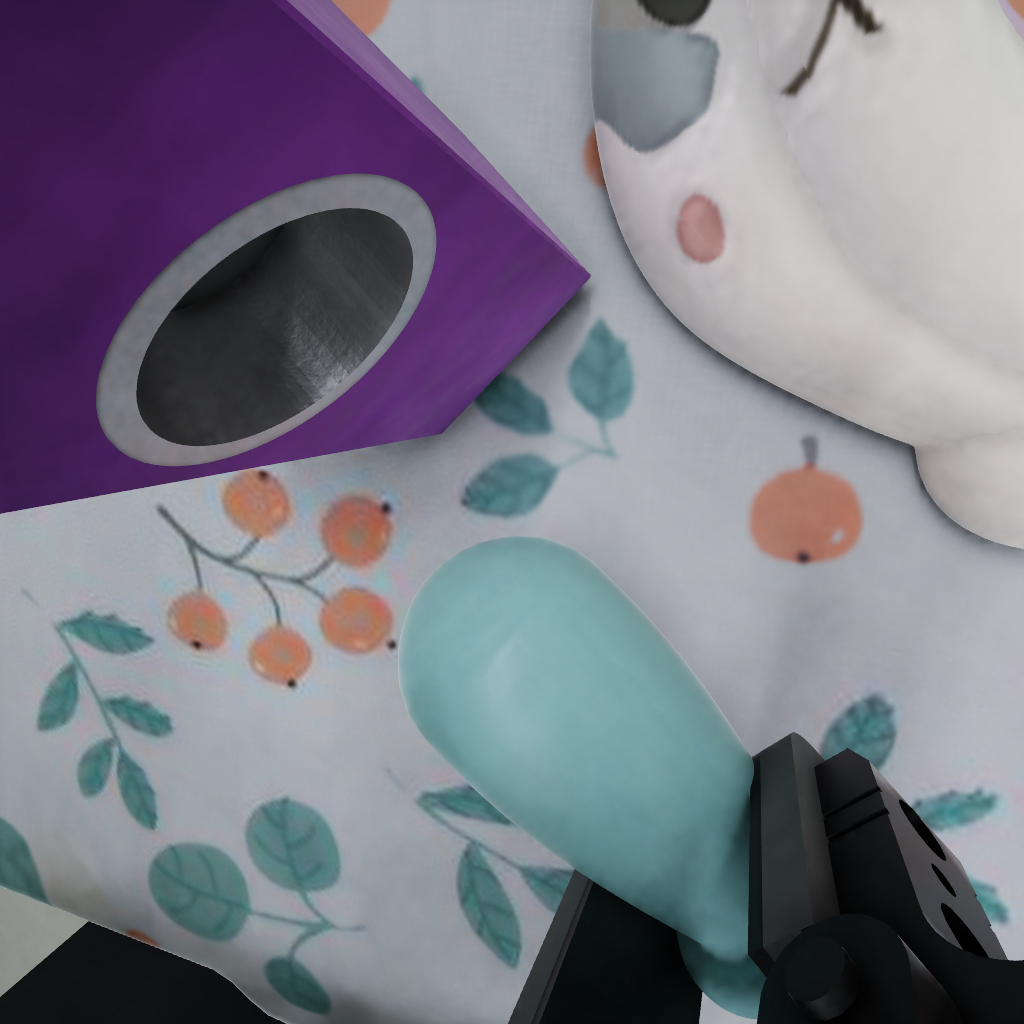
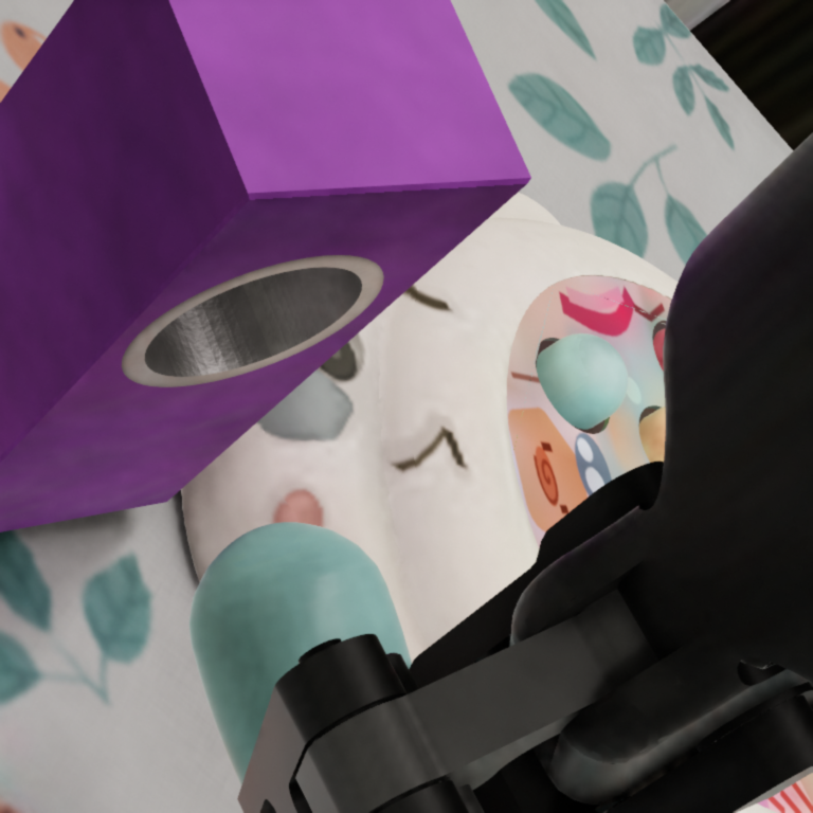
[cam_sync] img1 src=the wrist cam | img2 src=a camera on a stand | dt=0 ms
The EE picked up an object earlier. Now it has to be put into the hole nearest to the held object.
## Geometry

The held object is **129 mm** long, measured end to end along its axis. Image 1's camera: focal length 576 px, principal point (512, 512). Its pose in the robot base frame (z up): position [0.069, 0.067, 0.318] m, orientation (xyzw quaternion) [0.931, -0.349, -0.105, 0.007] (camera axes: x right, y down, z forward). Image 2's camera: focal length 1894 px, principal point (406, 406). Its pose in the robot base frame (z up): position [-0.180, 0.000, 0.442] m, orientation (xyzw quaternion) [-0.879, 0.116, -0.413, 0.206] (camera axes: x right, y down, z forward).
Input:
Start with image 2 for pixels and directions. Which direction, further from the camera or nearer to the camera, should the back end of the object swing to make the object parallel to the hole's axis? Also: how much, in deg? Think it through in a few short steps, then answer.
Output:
If it were straight, the object would be seen about 76° from end-on
It's seen about 83° from end-on
Its back end leans 83 - 76 = 7° further from the camera, so its leading end points nearer to the camera
=> 7 degrees nearer
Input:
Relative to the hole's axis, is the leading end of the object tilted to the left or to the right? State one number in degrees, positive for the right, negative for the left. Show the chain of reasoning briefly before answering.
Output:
Leading end at (261, 527)
10 mm back along its center line: (280, 586)
If it were straight, that would be at (284, 583)
The difference has a component of 4.1 px to the left
At about 6.3 px/mm, that's 4.1 / 6.3 = 0.7 mm
Its back end leans asin(0.7 / 10) = 4° that way, so its leading end points to the right
=> 4
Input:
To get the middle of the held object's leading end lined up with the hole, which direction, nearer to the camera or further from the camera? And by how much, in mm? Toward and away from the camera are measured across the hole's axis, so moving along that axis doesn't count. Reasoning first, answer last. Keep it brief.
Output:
Image 2: leading end at (261, 527), hole at (254, 323)
Image 1: leading end at (434, 570), hole at (291, 341)
Let g be the gap along the axis, d the offset away from image 2's camera, and s the offset to the right in image 2
s ≈ -11.2 mm
In image 2 it looks 30.7 mm out along the axis: 0.94 g + 0.33 d + 0.01 s = 30.7
In image 1 it looks -5.5 mm across the axis (right is positive): 0.92 d + 0.4 s = -5.5
Solving: g = 33.2 mm, d = -1.1 mm
=> 1.1 mm further
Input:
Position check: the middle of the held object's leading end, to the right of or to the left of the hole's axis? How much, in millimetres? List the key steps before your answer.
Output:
Leading end at (261, 527), hole at (254, 323)
Gap along the axis ≈ 33.0 mm
Pushed straight in, it lands at (191, 346)
Its miss has a component of 67.6 px to the left
Scale that way ≈ 6.05 px/mm
Offset = 67.6 / 6.05 = 11.2 mm
=> 11.2 mm left
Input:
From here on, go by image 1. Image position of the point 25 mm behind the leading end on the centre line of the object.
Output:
(559, 696)
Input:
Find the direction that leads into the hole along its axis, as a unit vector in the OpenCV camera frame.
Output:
[-0.65, -0.76, 0.06]
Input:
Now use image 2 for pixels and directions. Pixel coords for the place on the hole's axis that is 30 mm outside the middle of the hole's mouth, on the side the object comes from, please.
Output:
(320, 486)
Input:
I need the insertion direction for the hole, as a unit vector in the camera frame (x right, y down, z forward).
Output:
[-0.37, -0.89, 0.27]
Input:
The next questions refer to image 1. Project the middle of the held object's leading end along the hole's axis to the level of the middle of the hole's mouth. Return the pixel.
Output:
(284, 393)
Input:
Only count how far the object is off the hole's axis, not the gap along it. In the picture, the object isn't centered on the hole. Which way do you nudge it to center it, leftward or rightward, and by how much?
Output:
Rightward, 5.1 mm
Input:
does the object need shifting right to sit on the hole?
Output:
yes
